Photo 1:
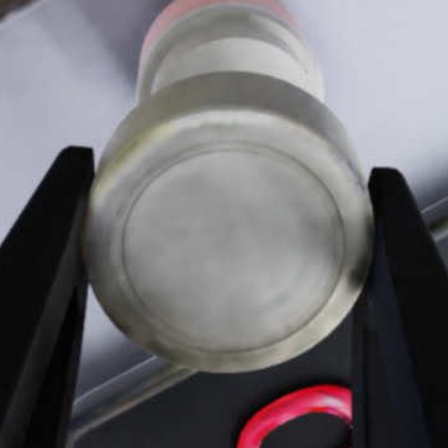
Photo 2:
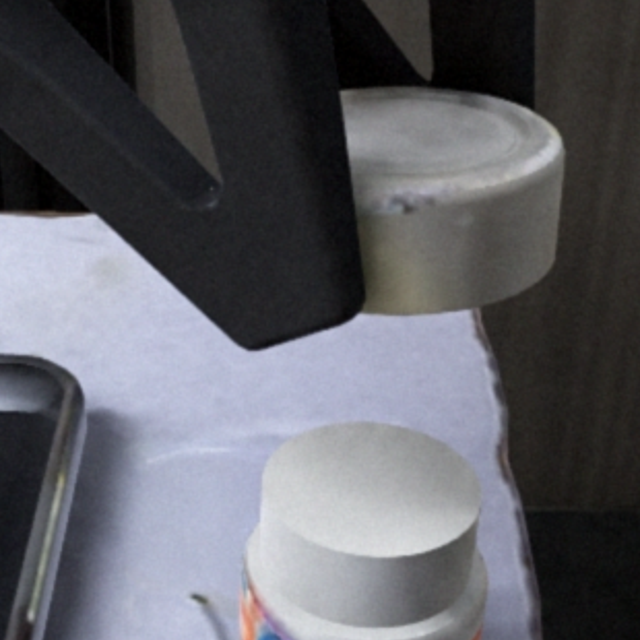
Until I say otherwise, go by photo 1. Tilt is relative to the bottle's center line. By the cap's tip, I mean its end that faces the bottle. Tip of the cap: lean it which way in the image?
Left
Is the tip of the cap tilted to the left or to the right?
The tip is tilted to the right.
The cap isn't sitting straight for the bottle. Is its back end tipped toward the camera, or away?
Away
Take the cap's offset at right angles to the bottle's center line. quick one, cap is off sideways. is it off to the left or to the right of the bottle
to the left
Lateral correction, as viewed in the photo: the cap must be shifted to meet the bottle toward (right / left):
Right
